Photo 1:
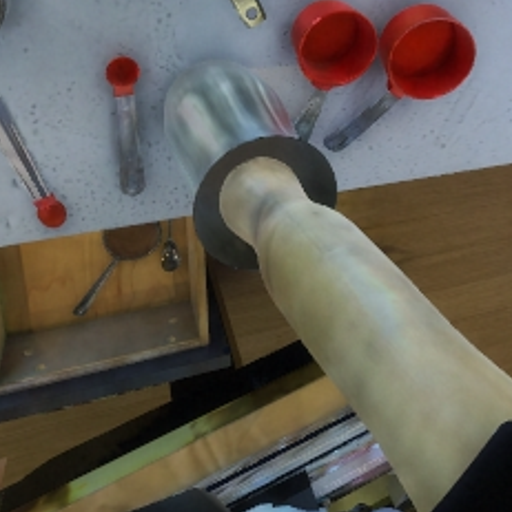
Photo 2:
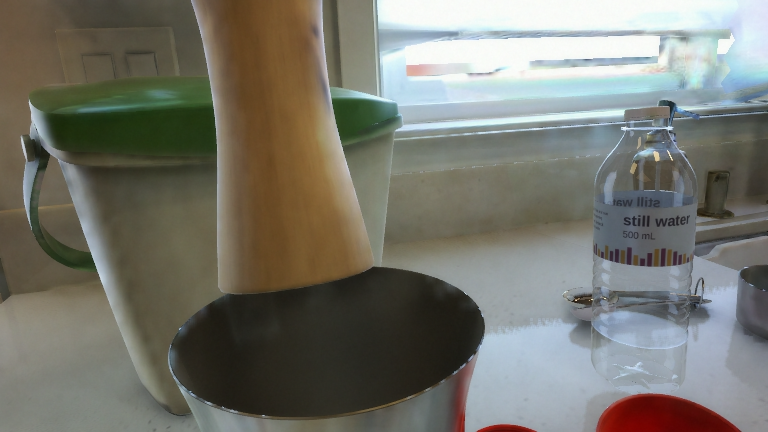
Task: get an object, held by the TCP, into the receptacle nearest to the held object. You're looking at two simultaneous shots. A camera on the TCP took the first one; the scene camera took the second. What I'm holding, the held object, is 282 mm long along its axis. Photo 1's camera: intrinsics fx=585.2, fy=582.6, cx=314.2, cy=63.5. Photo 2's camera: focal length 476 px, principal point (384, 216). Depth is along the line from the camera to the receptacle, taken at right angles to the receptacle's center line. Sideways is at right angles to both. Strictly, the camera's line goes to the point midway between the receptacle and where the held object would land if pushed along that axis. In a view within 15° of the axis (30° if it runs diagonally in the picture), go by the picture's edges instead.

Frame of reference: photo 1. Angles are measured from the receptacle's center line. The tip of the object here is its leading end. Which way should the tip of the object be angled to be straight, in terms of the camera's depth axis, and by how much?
Toward the camera, 14°

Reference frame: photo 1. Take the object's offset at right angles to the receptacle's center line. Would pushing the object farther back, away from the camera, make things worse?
No

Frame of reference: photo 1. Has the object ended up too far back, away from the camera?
No

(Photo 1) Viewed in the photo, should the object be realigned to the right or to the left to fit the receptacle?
Right
